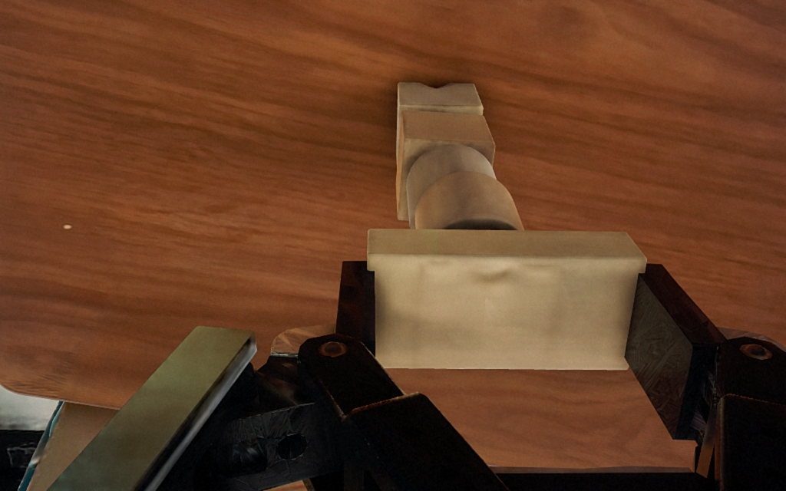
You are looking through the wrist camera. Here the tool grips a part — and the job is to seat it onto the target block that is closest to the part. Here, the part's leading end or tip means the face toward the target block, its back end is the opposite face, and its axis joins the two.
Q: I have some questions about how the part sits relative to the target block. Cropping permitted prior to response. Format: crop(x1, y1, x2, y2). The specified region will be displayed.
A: crop(330, 61, 760, 491)
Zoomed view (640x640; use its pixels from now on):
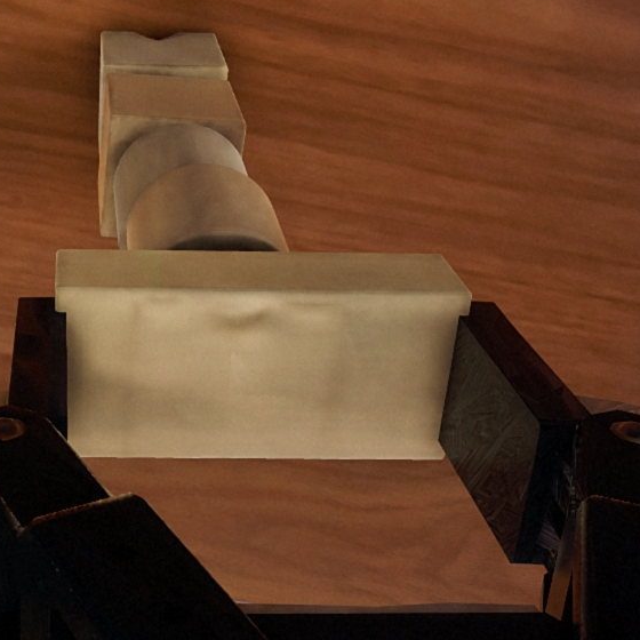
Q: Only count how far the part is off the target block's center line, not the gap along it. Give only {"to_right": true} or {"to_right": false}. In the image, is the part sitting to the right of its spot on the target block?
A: {"to_right": true}
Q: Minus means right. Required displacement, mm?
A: 3.0 mm
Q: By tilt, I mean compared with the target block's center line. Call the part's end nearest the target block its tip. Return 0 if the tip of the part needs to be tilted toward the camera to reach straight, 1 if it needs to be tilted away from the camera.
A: 0
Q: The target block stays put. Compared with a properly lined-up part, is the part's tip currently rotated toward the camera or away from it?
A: The tip is rotated 4° away from the camera.
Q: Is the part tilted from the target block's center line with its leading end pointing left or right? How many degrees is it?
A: Left, 1°
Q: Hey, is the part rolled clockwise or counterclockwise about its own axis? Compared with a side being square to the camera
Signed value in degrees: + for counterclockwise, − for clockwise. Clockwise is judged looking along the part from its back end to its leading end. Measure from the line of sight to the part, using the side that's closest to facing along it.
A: -20
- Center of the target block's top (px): (218, 310)
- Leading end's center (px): (243, 332)
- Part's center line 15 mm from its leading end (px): (257, 377)
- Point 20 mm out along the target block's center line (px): (233, 375)
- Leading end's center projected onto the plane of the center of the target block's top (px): (236, 306)
